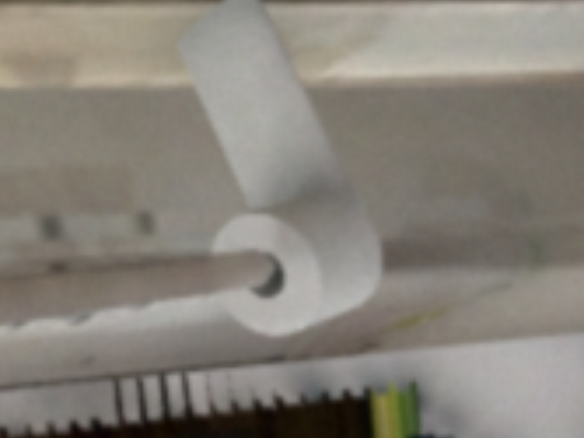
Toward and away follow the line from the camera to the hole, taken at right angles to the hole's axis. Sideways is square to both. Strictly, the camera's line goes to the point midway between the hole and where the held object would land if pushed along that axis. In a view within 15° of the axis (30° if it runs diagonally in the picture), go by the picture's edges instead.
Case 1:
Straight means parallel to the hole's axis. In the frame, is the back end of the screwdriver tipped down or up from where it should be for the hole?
up
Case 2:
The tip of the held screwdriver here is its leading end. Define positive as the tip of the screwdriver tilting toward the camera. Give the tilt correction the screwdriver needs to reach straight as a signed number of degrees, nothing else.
15
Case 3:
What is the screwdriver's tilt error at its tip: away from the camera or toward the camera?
The tip is off by 15° away from the camera.
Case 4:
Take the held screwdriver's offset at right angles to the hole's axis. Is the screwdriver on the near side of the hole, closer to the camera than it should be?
Yes
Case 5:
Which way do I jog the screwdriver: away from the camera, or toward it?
away
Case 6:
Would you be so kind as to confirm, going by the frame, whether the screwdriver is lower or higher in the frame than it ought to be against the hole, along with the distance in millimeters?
Higher, 1 mm
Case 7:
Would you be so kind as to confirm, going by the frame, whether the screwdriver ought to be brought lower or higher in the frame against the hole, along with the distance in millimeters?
Lower, 1 mm
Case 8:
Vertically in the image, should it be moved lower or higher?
Lower
